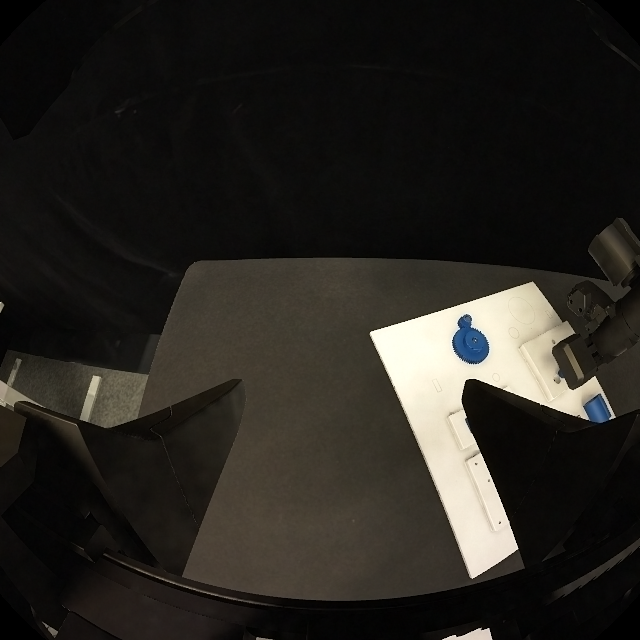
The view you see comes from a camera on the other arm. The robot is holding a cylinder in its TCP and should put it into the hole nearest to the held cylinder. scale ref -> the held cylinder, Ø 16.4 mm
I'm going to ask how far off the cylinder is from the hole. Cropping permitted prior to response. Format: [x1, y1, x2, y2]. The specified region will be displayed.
[510, 330, 610, 430]
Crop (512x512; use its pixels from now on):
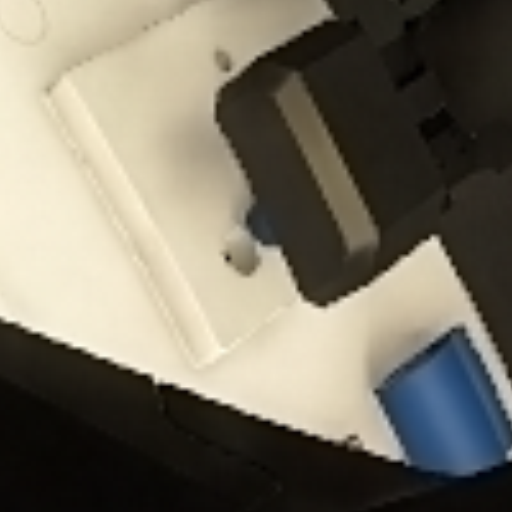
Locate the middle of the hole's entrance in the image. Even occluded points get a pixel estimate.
(241, 251)
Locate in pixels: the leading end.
(264, 227)
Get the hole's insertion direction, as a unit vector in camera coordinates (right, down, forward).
[0.02, 0.56, 0.83]
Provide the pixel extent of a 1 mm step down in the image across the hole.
3.0
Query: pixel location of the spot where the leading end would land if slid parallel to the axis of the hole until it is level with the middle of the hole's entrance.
(255, 233)
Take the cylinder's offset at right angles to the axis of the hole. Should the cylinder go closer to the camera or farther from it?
Closer
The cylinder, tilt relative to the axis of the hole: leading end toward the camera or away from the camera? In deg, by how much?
Unclear from this view: somewhere between 12 degrees toward and 21 degrees away. A closer look or another angle would help.
